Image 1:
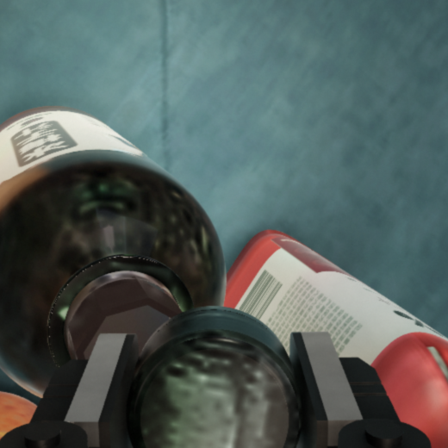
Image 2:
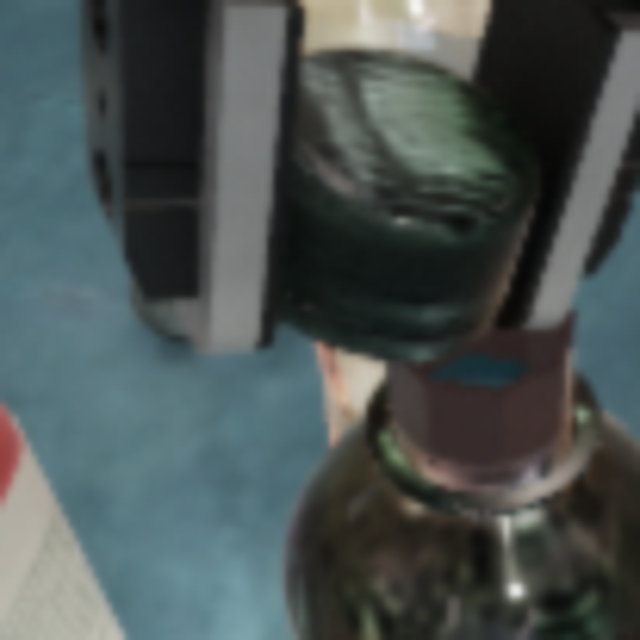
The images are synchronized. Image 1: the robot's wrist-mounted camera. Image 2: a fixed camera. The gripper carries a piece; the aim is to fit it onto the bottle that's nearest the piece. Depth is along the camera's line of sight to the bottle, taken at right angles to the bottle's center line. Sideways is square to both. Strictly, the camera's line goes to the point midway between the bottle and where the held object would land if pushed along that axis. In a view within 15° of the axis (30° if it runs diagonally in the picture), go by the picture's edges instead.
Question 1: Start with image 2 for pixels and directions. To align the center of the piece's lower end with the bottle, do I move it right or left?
right

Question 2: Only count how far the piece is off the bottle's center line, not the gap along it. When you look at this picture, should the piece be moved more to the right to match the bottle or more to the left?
right

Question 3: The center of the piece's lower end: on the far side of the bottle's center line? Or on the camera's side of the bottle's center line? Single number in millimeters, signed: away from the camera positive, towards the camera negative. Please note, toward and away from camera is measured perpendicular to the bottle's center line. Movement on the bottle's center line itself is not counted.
-2.2

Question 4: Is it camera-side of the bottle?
Yes.

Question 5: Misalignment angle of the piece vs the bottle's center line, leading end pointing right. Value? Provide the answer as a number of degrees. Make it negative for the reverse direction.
-16

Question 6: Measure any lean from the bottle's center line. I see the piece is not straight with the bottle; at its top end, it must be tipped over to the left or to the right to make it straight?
It must be tipped to the left.
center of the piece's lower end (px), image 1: (213, 382)
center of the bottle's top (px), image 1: (137, 357)
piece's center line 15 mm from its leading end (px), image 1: (214, 412)
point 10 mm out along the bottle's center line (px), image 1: (148, 377)
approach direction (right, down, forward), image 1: [-0.25, -0.19, 0.95]
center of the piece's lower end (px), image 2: (372, 269)
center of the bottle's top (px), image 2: (480, 325)
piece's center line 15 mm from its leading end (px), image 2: (400, 155)
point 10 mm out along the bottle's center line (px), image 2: (478, 259)
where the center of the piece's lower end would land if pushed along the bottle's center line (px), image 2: (382, 343)
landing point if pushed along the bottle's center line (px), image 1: (198, 359)

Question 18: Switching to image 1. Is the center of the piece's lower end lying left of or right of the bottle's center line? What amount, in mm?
right, 9.9 mm

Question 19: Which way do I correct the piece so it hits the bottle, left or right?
left
